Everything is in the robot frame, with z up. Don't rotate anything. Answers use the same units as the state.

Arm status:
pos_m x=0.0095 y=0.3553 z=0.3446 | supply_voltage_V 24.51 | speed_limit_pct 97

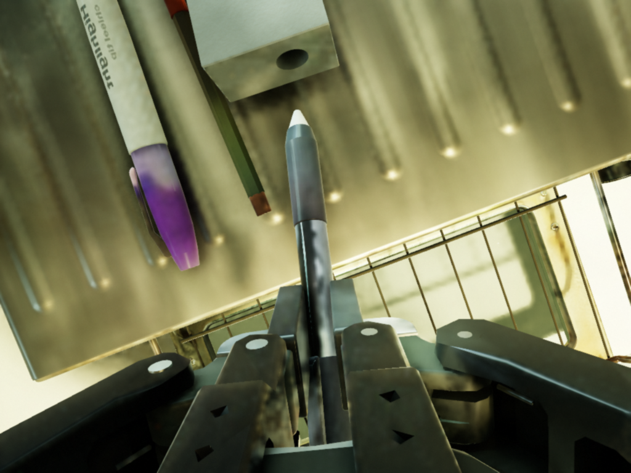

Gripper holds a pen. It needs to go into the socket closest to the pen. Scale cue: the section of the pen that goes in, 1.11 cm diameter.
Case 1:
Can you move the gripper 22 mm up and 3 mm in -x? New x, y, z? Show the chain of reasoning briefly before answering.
Now at x=0.0095 y=0.3553 z=0.3446
Move by x=-0.0030 y=0.0000 z=0.0220
x: 0.0095 - 0.0030 = 0.0065
y: 0.3553 + 0.0000 = 0.3553
z: 0.3446 + 0.0220 = 0.3666
Answer: x=0.0065 y=0.3553 z=0.3666
